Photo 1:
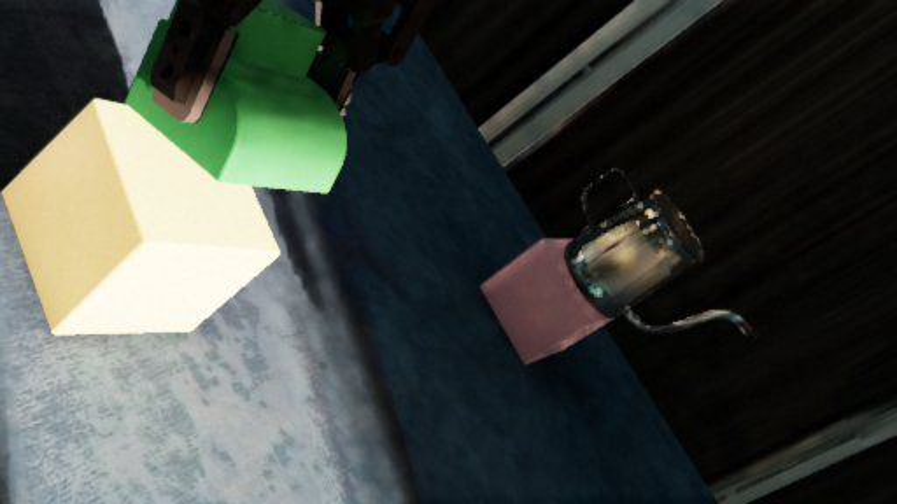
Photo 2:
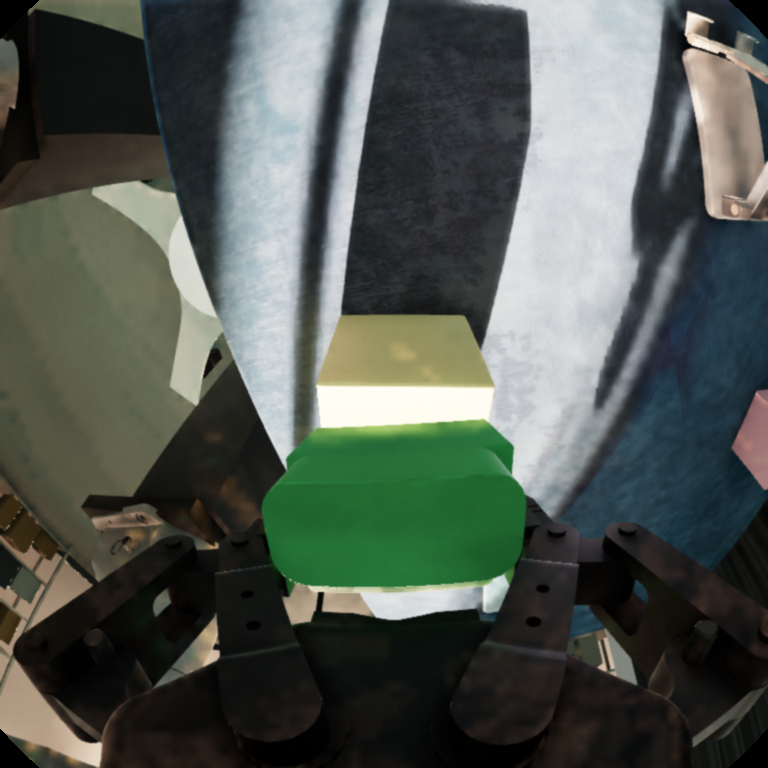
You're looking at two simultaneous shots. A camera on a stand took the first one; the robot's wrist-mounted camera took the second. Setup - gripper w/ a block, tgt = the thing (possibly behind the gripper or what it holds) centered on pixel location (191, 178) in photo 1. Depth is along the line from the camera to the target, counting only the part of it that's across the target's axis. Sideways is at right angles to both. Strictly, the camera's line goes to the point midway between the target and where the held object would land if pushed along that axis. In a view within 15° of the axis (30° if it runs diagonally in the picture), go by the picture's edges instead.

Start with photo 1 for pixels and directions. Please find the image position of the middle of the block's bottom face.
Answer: (229, 150)
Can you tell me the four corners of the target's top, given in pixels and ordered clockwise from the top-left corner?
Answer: (88, 93), (226, 123), (283, 254), (147, 247)
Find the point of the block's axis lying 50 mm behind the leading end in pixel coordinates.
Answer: (282, 38)
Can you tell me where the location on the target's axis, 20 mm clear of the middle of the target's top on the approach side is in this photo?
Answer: (220, 150)
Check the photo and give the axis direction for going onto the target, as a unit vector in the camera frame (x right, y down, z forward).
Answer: [-0.73, 0.53, 0.43]
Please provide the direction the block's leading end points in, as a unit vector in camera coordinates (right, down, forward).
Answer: [-0.48, 0.84, 0.26]
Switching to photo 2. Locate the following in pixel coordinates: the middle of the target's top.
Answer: (402, 452)
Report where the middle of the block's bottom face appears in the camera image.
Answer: (400, 500)
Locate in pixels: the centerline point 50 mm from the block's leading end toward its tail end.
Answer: (398, 576)
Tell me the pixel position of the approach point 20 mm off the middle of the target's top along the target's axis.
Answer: (401, 486)
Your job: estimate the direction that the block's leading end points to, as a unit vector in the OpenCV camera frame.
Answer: [0.05, -0.11, 0.99]
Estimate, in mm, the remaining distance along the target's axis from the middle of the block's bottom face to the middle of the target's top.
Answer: 25 mm
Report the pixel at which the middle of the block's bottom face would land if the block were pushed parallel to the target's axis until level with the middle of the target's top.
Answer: (401, 457)
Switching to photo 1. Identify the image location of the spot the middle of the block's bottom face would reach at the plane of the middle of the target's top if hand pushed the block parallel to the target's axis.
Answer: (193, 184)
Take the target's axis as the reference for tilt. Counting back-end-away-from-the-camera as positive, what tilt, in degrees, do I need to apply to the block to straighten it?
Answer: -15.9 degrees
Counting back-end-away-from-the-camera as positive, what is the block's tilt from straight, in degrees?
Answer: 15.9 degrees
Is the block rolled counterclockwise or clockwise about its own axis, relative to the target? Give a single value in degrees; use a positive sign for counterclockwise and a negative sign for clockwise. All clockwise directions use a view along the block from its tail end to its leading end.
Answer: 4.1
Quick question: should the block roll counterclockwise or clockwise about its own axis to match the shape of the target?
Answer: clockwise
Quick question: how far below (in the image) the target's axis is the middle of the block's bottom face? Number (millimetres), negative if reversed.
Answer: 2
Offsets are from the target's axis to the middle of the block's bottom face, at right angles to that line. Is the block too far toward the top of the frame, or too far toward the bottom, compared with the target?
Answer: Too far toward the bottom
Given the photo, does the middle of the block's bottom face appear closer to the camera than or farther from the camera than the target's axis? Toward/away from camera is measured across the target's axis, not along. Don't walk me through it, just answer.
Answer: closer
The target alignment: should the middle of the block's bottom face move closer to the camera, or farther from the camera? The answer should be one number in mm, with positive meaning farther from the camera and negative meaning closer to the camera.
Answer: 2
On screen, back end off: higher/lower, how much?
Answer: Higher, 20.2°
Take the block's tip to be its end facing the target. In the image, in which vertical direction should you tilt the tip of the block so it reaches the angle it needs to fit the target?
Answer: Up
